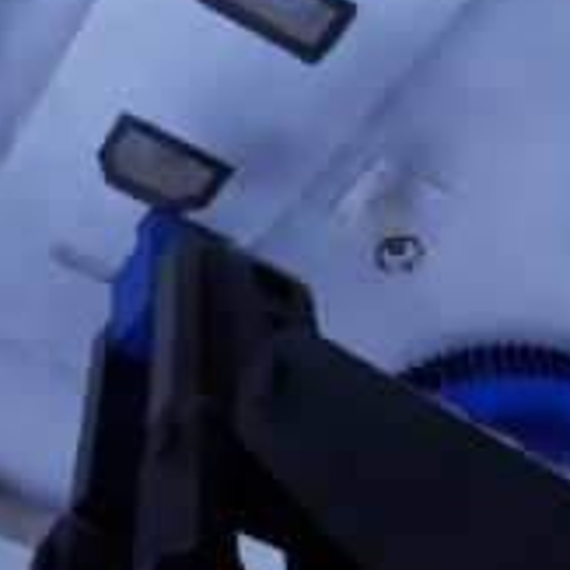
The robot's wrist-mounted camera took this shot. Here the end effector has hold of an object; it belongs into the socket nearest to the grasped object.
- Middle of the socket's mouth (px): (159, 169)
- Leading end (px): (183, 238)
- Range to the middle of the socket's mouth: 16.6 cm
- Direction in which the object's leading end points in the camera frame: [0.02, -0.67, 0.75]
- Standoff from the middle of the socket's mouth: 16.4 mm
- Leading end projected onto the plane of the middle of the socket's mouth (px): (183, 184)
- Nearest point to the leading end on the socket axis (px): (157, 222)

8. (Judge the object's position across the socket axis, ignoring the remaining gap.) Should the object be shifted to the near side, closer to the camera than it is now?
Yes

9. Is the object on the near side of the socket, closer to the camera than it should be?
No

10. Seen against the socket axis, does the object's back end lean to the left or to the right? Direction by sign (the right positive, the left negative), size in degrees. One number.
3
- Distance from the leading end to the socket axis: 5.6 mm
